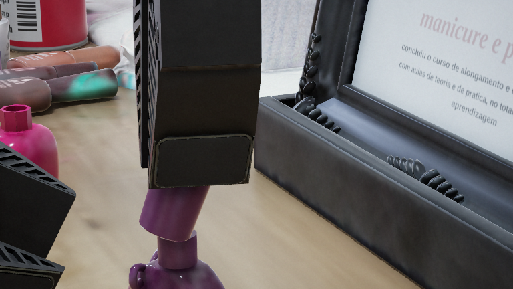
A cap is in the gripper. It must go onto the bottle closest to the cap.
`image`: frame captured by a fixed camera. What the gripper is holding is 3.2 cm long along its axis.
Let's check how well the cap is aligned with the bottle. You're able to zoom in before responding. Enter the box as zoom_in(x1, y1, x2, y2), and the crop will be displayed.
zoom_in(80, 159, 210, 289)
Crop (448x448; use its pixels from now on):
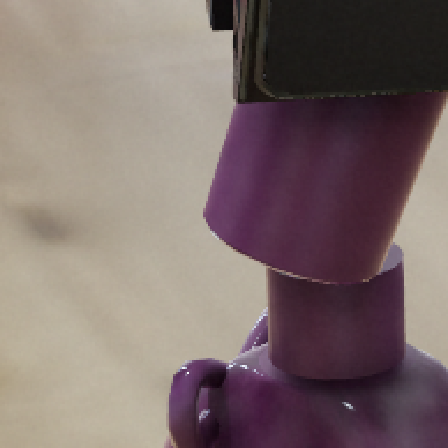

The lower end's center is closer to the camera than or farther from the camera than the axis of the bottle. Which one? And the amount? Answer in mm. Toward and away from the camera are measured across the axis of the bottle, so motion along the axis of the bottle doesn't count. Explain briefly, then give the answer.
Lower end at [290, 246], bottle at [334, 256]
Gap along the axis ≈ 4.1 mm
Pushed straight on, it lands at [291, 294]
Its miss has a component of 36.5 px closer to the camera
Scale that way ≈ 4.3 px/mm
Offset = 36.5 / 4.3 = 8.5 mm
Answer: 8.5 mm closer

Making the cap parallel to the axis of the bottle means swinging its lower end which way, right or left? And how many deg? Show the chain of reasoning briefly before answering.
Lower end at [290, 246]
10 mm back along its center line: [328, 135]
If it were straight, that would be at [286, 130]
The difference has a component of 42.1 px right
At about 12.42 px/mm, that's 42.1 / 12.42 = 3.4 mm
Its back end leans asin(3.4 / 10) = 20° that way, so its lower end points left
Answer: 20° right

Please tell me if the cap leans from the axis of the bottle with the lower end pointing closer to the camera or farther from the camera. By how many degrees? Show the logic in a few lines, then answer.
If it were straight, the cap would be seen about 70° from end-on
It's seen about 72° from end-on
Its back end leans 72 - 70 = 2° farther from the camera, so its lower end points closer to the camera
Answer: 2° closer

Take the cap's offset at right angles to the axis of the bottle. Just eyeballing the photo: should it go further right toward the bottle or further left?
It should go further right.

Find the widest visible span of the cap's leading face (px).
188

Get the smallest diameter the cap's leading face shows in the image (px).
58

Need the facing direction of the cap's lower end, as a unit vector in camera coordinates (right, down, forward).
[-0.33, 0.92, 0.22]

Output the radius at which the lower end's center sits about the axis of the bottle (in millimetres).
9.2
